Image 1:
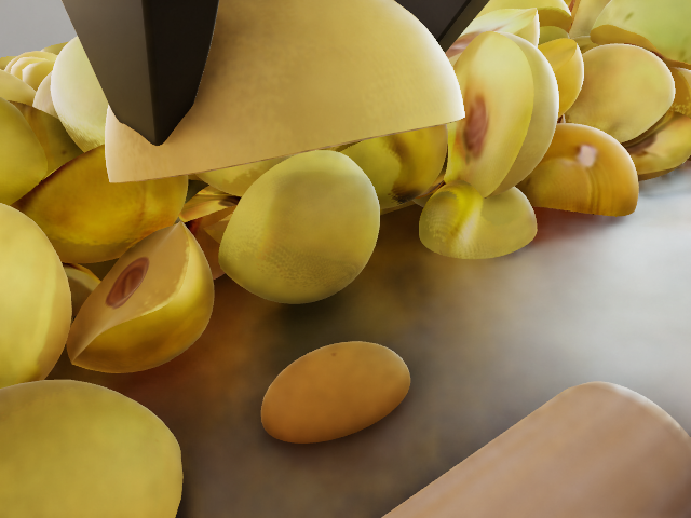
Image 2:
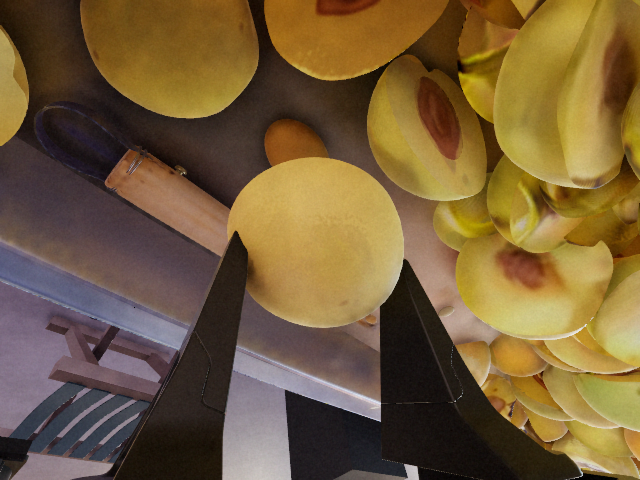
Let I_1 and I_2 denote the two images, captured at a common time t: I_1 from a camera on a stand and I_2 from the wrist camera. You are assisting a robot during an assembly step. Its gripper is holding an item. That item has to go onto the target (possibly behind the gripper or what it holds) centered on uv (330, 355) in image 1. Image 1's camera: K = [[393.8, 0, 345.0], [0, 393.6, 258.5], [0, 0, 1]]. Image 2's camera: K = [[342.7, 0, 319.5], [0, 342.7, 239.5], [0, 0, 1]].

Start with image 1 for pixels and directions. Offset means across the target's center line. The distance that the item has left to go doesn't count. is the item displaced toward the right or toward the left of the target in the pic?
toward the right
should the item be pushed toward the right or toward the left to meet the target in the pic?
toward the left
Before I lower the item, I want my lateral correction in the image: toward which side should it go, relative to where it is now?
The left.
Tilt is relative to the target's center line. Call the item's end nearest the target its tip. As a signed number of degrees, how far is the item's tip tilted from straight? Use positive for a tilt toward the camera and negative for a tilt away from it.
+5°
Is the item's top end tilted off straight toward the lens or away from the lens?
Away from the lens, 5 degrees.
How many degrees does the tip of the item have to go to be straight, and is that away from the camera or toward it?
5°, away from the camera
